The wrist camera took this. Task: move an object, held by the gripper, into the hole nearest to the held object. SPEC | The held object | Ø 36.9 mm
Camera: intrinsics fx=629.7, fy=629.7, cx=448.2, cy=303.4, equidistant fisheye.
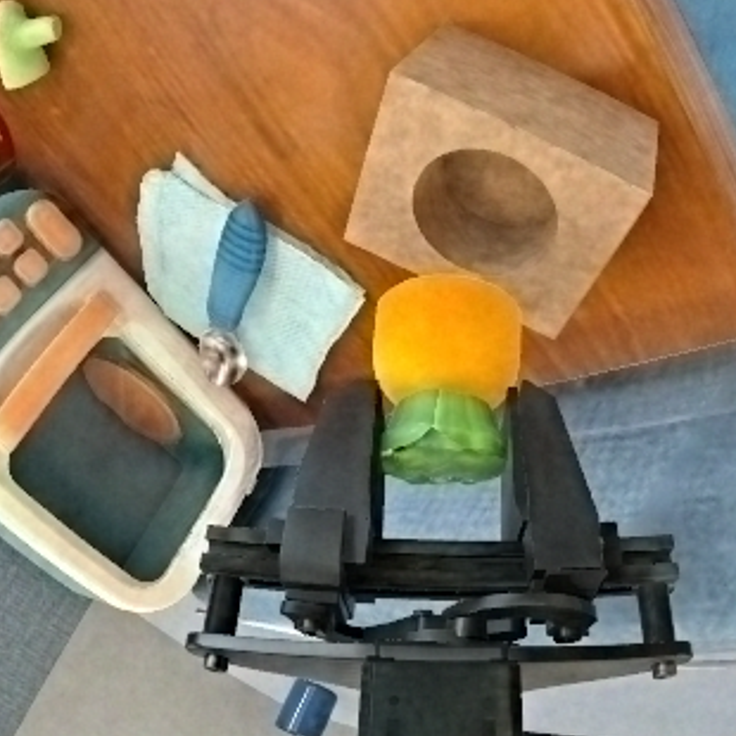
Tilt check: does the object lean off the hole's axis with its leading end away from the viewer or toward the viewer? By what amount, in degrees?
13° toward
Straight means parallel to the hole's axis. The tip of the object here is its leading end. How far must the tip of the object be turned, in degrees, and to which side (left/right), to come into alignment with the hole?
19 degrees, right
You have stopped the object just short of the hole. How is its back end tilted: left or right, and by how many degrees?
Right, 19°
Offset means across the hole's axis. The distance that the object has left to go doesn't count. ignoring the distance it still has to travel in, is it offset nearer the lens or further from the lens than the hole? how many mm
further from the lens, 12.5 mm
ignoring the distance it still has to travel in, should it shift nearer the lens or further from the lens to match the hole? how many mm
nearer the lens, 12.5 mm
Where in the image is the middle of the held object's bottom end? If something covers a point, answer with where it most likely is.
(449, 310)
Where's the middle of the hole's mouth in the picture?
(483, 216)
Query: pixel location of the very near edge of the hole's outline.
(511, 157)
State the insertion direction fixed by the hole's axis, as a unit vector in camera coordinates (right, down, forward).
[0.31, -0.64, 0.70]
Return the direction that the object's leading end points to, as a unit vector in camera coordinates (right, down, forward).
[0.05, -0.87, 0.50]
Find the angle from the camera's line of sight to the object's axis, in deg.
61
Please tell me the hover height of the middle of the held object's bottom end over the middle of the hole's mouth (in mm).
25.8
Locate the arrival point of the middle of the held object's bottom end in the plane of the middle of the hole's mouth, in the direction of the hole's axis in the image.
(476, 251)
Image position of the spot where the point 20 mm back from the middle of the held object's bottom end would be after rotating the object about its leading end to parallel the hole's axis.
(422, 365)
